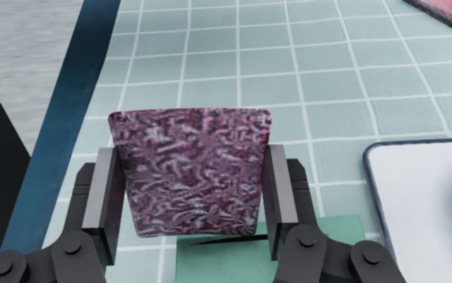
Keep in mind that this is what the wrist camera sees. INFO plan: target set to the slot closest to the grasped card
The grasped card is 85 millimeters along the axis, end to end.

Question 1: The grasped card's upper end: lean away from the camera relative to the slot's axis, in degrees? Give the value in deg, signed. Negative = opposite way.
-4

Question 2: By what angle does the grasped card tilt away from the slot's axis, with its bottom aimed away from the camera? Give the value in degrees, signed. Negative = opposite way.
4

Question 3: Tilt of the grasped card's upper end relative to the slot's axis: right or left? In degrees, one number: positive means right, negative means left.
5

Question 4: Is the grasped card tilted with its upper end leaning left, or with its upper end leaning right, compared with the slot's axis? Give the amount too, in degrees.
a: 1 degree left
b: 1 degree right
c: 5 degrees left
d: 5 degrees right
d

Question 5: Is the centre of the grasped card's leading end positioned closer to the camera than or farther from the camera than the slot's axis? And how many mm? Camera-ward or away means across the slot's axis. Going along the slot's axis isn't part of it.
3.9 mm farther

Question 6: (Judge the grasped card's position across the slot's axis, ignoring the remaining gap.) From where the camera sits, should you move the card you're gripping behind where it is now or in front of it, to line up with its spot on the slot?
In front
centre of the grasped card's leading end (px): (196, 235)
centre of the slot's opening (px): (258, 237)
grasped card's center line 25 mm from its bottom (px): (195, 206)
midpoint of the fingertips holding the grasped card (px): (193, 168)
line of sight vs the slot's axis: 32 degrees
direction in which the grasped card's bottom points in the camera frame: [-0.02, 0.65, 0.76]
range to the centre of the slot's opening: 22.4 cm
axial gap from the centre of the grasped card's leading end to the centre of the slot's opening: 2.4 mm
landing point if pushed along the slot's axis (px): (197, 238)
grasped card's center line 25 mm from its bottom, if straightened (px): (190, 204)
